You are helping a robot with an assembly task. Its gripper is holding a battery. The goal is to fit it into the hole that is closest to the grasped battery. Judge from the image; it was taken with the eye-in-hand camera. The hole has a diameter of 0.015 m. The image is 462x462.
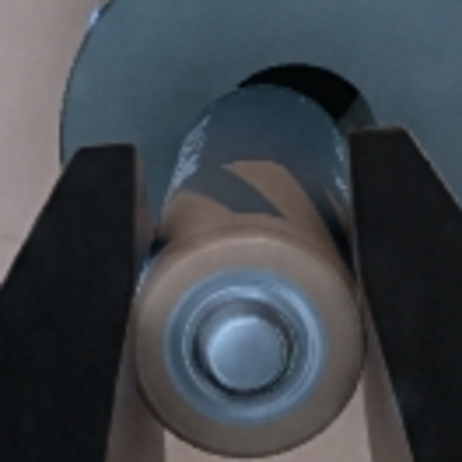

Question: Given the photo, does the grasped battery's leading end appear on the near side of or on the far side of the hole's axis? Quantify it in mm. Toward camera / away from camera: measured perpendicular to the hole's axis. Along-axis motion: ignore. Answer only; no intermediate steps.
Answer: Near side, 0.2 mm

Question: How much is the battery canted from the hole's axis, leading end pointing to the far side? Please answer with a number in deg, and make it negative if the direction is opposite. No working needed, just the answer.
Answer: +5

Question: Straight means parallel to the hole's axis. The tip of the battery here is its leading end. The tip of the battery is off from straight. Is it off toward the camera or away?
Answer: away
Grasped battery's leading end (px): (263, 166)
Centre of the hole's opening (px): (295, 146)
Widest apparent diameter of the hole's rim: 171 px
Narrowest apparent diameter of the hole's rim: 163 px
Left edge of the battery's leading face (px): (179, 167)
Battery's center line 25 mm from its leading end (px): (256, 242)
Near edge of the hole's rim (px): (293, 63)
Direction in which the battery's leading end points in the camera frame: [-0.01, -0.14, 0.99]
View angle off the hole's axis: 17°
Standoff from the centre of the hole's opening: 6.1 mm
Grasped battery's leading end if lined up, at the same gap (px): (296, 167)
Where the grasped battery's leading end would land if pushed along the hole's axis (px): (264, 145)
